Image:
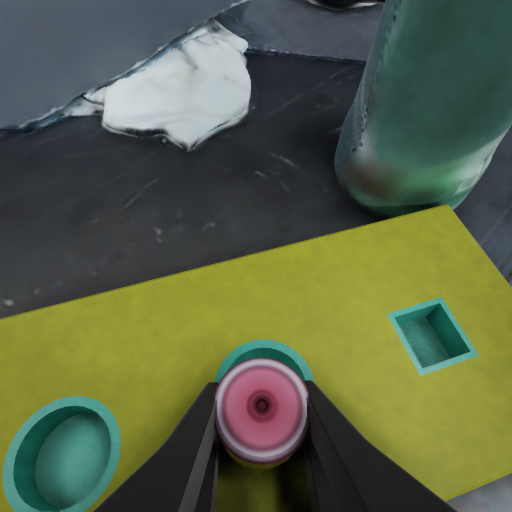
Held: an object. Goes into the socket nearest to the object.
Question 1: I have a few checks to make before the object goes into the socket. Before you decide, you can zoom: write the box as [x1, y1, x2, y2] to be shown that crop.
[180, 262, 430, 512]
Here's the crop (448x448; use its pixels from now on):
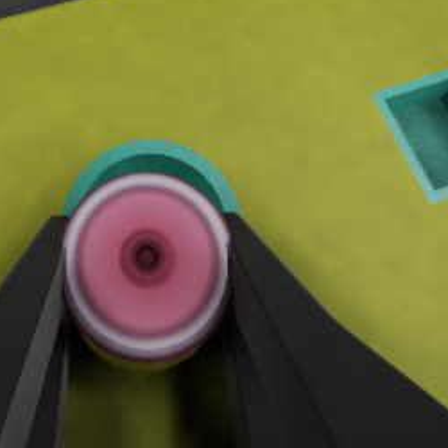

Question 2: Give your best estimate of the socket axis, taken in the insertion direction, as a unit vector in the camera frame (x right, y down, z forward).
[-0.02, 0.53, 0.85]

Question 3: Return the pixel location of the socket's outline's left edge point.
[76, 226]

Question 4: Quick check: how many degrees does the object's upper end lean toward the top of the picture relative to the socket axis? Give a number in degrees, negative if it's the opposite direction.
1

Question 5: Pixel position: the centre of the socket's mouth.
[152, 227]

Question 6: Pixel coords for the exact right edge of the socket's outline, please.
[227, 227]

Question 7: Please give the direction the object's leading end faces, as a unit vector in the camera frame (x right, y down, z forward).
[-0.01, 0.55, 0.84]

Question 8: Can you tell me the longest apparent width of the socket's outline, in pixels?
158

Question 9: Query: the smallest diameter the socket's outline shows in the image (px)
150

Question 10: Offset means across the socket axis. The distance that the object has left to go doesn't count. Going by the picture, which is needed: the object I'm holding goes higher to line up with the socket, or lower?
higher

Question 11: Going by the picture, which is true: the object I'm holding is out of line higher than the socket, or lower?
lower

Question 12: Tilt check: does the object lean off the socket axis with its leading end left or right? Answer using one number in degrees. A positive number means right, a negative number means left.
1

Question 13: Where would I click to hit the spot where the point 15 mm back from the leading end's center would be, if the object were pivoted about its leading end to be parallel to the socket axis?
[147, 266]

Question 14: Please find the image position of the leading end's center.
[144, 282]

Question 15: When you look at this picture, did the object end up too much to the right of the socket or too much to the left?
left

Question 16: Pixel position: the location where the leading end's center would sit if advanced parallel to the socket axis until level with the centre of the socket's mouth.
[143, 284]
